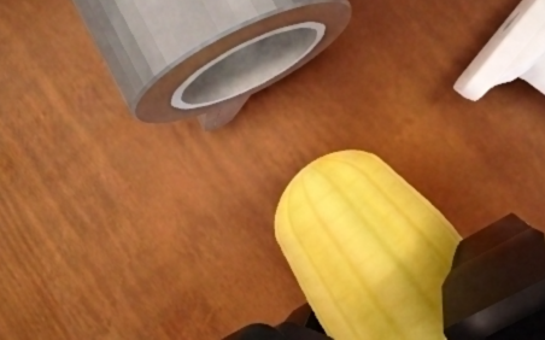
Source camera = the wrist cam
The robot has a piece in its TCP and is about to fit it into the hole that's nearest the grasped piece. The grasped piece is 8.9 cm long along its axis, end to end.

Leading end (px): (307, 165)
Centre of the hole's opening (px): (253, 67)
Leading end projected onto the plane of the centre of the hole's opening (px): (253, 67)
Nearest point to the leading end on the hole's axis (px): (307, 165)
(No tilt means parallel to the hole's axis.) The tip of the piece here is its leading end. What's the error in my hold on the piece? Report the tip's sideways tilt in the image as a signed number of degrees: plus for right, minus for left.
-7°
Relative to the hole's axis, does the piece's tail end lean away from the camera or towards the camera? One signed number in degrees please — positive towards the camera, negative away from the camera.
3
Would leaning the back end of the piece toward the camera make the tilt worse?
Yes
